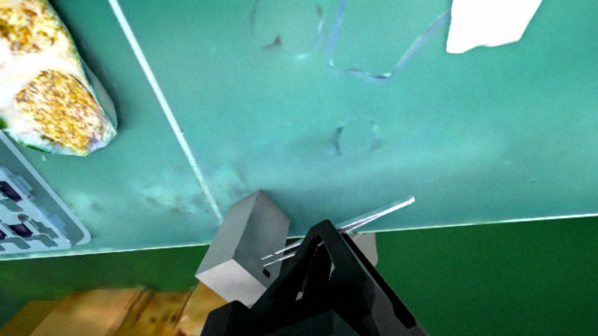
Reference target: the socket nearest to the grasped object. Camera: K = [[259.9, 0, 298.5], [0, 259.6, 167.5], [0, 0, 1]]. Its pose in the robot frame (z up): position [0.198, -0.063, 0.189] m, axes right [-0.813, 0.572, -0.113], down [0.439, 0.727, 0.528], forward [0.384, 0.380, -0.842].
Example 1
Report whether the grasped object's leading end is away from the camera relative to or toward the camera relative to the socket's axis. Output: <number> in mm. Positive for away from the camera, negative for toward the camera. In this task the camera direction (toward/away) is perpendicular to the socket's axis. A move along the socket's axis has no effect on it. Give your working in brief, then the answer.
Leading end at (261, 262), socket at (266, 273)
Gap along the axis ≈ 3.0 mm
Pushed straight in, it lands at (258, 263)
Its miss has a component of 4.6 px toward the camera
Scale that way ≈ 0.87 px/mm
Offset = 4.6 / 0.87 = 5.3 mm
So: -5.3
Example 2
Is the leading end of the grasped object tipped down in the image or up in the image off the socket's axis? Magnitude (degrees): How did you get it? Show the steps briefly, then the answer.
Leading end at (261, 262)
50 mm back along its center line: (318, 238)
If it were straight, that would be at (318, 239)
The difference has a component of 0.7 px up in the image
At about 1.57 px/mm, that's 0.7 / 1.57 = 0.4 mm
Its rear end leans asin(0.4 / 50) = 0° that way
So: 0°
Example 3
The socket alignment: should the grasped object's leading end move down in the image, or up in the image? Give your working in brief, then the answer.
Leading end at (261, 262), socket at (266, 273)
Gap along the axis ≈ 3.0 mm
Pushed straight in, it lands at (258, 263)
Its miss has a component of 11.5 px up in the image
Scale that way ≈ 1.41 px/mm
Offset = 11.5 / 1.41 = 8.2 mm
So: down
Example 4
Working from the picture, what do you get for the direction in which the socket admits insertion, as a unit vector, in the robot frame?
[1.00, 0.02, 0.00]
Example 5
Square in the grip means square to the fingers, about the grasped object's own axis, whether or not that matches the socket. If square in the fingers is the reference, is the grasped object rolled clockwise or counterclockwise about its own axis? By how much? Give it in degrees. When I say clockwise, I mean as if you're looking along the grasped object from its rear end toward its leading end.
Unclear from this view: somewhere between 47° clockwise and 9° clockwise. I'd look again from closer, or from another side.
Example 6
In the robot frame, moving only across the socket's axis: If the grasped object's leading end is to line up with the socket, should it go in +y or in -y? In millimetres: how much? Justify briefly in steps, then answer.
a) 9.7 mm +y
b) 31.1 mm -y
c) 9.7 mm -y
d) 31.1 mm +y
Move down in the image ≈ 8.2 mm, along [-0.01, 0.74, 0.68]
Move away from the camera ≈ 5.3 mm, along [-0.01, 0.68, -0.74]
y: 8.2 × 0.74 + 5.3 × 0.68 = 9.7 mm
So: a
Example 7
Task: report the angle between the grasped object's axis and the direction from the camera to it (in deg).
53°
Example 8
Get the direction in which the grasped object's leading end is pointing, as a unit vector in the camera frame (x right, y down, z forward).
[-0.81, 0.46, 0.37]
